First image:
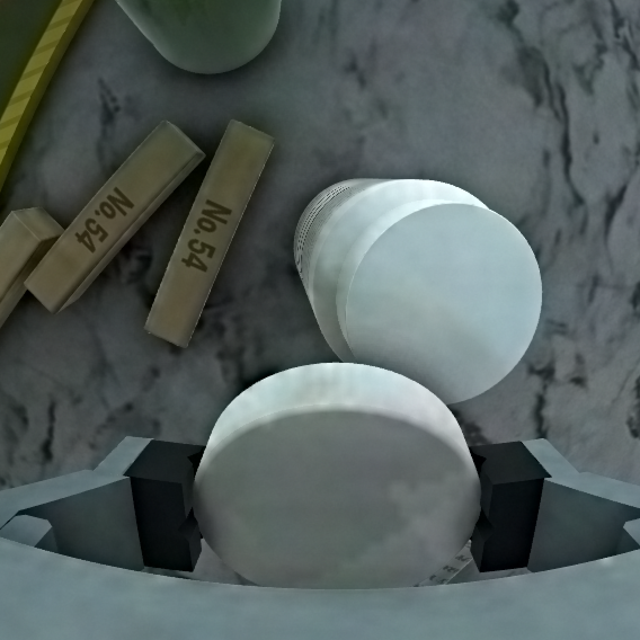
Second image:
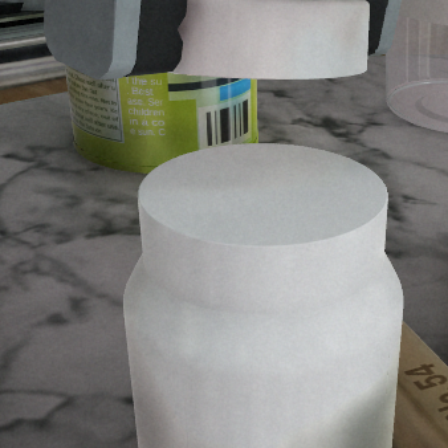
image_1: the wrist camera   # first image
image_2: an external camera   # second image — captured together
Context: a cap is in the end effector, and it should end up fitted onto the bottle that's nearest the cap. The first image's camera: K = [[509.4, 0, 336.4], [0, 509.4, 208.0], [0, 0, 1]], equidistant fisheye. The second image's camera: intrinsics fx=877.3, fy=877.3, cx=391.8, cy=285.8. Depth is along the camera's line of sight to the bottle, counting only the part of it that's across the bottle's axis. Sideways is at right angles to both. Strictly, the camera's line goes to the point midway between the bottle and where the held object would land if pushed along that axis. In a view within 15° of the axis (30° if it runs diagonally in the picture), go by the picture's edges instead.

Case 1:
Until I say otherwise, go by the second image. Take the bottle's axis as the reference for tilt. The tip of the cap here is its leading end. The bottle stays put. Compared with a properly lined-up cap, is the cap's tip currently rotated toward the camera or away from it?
The tip is rotated 10° toward the camera.
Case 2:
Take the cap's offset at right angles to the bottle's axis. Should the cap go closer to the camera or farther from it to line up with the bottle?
Closer
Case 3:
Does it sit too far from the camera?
Yes.
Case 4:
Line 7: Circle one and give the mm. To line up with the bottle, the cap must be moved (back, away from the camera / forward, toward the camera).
Forward, toward the camera, 36.0 mm
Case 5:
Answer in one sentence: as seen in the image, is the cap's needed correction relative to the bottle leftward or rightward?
Its needed correction is rightward.
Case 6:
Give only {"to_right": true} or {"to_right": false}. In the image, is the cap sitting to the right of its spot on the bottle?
{"to_right": false}
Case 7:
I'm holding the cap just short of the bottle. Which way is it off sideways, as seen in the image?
Left.
